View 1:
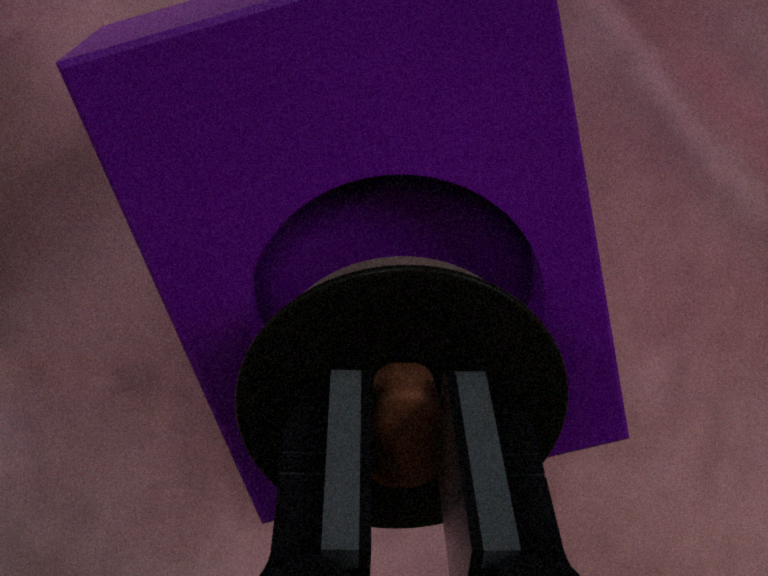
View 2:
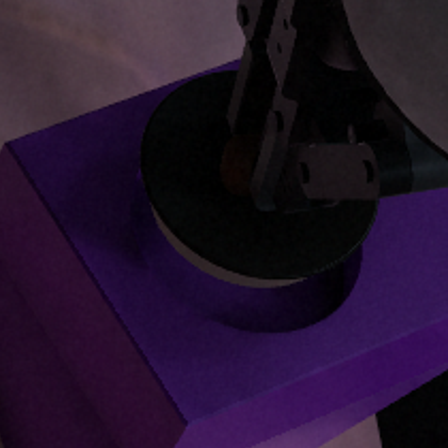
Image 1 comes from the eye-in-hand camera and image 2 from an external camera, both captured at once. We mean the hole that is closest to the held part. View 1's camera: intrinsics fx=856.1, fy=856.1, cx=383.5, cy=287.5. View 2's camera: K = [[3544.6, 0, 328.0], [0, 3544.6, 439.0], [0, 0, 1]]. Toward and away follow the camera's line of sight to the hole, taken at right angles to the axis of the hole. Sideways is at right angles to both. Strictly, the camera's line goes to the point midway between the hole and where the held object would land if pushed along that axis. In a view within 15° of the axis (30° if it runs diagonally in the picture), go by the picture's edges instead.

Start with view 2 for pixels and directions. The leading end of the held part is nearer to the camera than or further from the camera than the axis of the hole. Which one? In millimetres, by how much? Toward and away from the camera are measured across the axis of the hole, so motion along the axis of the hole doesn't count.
3 mm nearer
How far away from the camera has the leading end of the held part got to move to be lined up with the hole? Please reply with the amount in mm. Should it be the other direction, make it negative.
3
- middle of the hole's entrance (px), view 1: (397, 315)
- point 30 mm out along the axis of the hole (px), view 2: (286, 162)
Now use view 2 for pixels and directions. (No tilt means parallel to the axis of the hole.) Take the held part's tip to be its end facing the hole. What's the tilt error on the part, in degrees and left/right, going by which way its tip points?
3° right
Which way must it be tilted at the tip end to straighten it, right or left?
left
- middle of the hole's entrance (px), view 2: (247, 227)
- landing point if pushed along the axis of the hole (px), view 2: (231, 228)
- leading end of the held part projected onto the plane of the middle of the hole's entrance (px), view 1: (395, 333)
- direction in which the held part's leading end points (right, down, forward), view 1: [-0.03, -0.52, 0.85]
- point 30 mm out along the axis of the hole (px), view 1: (405, 400)
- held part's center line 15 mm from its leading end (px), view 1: (402, 417)
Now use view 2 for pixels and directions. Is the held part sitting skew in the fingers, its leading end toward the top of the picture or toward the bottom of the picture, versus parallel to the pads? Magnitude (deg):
Unclear from this view: somewhere between 26 degrees up and 11 degrees down. I'd look again from closer, or from another side.
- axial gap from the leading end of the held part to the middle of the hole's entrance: 13 mm
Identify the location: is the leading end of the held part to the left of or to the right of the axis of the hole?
left
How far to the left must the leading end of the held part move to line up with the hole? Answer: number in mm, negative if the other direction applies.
-3
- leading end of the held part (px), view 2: (247, 201)
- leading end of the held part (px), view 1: (399, 366)
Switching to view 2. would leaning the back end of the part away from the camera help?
yes
